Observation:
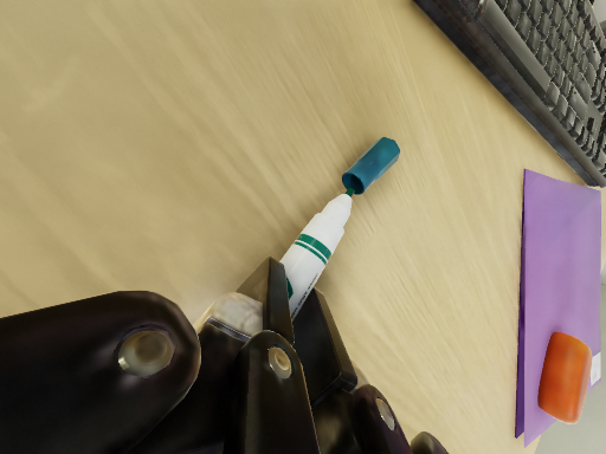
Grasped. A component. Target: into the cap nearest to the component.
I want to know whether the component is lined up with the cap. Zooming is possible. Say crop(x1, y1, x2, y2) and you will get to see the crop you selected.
crop(300, 130, 420, 250)
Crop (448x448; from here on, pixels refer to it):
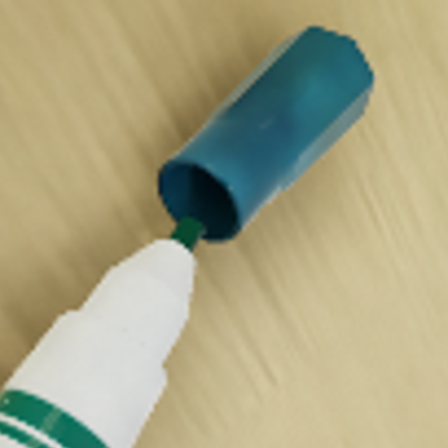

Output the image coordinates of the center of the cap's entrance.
(197, 202)

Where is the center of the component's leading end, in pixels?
(197, 220)

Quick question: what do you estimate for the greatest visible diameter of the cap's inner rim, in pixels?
91 px

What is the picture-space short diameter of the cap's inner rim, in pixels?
57 px

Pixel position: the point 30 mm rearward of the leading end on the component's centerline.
(87, 390)

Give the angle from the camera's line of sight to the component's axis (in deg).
53.4 degrees

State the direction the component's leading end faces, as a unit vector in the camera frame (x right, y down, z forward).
[0.55, -0.77, 0.33]

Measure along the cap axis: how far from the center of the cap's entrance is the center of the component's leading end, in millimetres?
3.6 mm

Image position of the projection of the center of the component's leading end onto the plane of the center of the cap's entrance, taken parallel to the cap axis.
(213, 204)

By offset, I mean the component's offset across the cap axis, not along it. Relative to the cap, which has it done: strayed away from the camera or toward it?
toward

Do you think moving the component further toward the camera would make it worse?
Yes

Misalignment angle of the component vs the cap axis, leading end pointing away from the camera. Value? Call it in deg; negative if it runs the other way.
+1.4

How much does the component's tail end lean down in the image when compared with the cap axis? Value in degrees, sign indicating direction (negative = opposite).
+9.7

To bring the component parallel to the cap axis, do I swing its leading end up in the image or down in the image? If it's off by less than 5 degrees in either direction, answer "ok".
Down

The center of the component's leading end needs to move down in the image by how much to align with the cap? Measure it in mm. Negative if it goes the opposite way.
-1.8

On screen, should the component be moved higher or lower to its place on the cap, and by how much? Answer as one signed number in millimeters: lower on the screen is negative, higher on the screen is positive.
+1.8 mm
